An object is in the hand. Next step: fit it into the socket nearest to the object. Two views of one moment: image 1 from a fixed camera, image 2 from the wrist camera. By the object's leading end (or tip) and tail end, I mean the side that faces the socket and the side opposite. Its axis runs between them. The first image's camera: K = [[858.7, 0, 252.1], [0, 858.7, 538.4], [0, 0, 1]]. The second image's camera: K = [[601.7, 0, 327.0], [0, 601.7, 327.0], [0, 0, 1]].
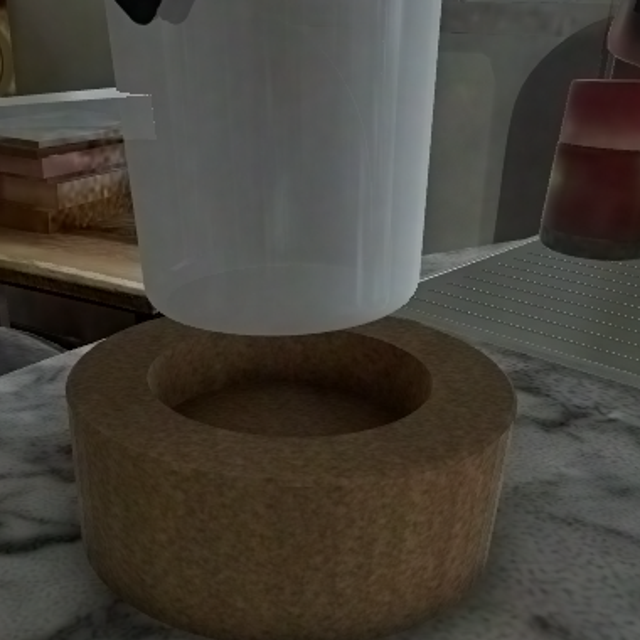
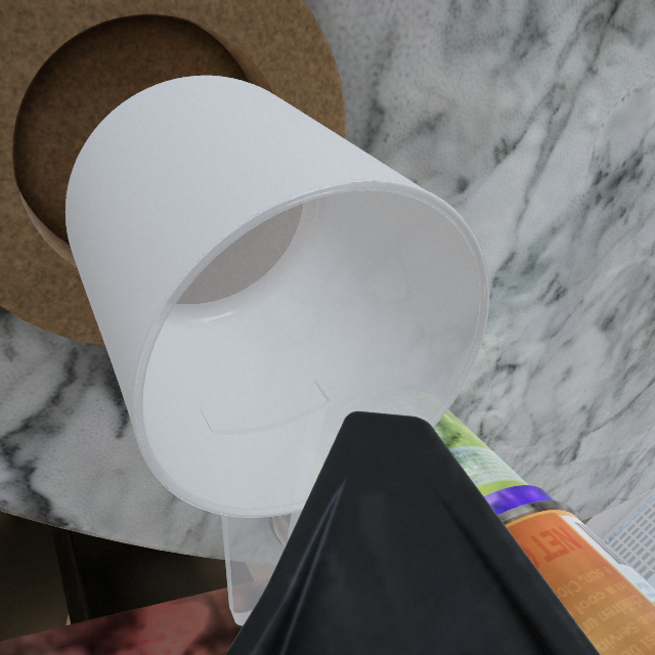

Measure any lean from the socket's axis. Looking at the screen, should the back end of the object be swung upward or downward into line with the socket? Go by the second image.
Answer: upward
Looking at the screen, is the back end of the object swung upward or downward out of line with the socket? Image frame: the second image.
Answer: downward
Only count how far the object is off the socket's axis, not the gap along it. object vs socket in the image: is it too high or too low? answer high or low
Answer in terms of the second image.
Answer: low
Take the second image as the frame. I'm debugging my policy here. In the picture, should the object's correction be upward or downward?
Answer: Upward
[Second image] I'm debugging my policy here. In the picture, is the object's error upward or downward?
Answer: Downward
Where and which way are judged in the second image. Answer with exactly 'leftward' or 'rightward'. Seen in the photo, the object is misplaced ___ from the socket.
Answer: rightward
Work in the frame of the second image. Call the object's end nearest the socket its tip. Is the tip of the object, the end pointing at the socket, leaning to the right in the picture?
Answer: Yes
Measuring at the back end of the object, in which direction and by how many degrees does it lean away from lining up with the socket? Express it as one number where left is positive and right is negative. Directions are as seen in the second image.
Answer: +2°
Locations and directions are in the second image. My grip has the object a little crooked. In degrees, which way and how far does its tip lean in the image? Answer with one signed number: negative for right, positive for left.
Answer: -2°
